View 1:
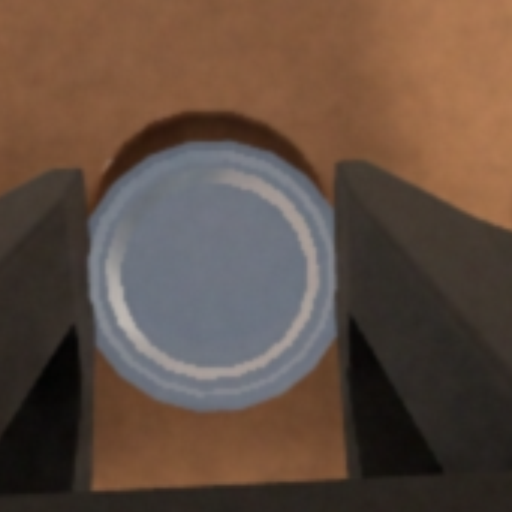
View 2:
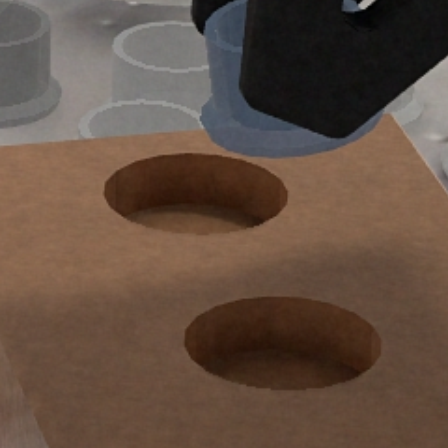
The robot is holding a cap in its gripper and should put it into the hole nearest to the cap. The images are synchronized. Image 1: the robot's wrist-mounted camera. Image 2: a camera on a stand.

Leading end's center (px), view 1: (214, 276)
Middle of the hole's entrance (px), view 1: (208, 232)
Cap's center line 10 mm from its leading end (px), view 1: (213, 273)
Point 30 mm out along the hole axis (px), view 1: (196, 267)
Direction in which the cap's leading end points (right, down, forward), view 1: [-0.10, 0.03, 0.99]
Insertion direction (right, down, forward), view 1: [-0.08, -0.11, 0.99]
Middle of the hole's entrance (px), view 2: (282, 342)
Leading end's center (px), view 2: (294, 117)
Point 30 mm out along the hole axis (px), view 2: (291, 126)
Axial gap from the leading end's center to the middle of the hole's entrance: 30.3 mm
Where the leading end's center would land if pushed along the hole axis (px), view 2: (285, 335)
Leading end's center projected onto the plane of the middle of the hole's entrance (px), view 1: (224, 239)

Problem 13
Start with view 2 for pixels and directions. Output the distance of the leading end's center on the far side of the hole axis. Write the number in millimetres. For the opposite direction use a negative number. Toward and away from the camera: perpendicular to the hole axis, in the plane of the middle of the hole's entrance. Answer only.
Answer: +1.7

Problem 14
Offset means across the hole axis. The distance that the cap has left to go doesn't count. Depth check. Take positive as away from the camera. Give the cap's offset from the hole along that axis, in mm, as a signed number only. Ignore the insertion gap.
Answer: +1.7

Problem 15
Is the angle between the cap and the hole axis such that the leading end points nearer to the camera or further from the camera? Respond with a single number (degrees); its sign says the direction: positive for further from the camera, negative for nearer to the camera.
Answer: +1

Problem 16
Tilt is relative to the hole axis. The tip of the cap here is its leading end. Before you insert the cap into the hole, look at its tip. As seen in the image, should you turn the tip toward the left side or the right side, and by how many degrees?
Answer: The left side, 8 degrees
